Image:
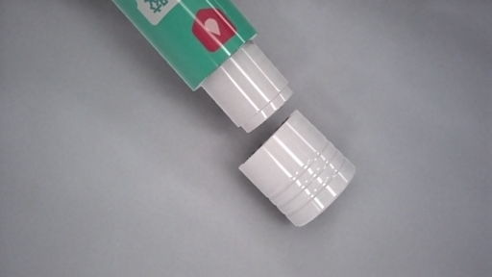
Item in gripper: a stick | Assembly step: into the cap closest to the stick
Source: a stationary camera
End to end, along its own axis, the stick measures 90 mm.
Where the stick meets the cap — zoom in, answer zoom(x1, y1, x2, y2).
zoom(150, 0, 390, 240)
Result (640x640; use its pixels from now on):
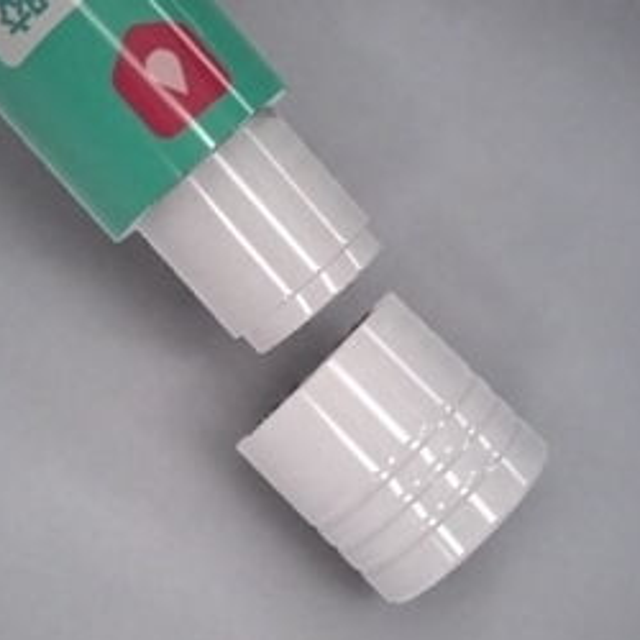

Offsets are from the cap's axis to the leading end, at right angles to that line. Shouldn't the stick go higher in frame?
No

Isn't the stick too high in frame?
Yes

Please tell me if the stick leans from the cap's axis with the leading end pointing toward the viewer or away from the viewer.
away

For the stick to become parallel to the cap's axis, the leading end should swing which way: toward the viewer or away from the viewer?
toward

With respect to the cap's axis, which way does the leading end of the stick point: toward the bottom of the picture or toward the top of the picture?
down

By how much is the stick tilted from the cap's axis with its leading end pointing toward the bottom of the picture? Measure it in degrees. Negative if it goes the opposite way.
4

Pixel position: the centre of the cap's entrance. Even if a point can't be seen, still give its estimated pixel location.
[313, 369]

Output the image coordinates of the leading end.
[320, 299]

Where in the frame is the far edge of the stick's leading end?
[314, 295]

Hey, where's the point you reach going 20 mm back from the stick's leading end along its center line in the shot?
[197, 160]

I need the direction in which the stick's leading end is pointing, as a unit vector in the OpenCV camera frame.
[0.66, 0.74, 0.10]

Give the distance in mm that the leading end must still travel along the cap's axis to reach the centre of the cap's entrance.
4.9 mm

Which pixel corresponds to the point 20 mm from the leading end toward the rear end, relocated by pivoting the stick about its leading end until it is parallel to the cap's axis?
[190, 170]

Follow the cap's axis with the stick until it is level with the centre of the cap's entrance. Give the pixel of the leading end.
[352, 331]

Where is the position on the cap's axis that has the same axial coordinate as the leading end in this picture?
[282, 339]
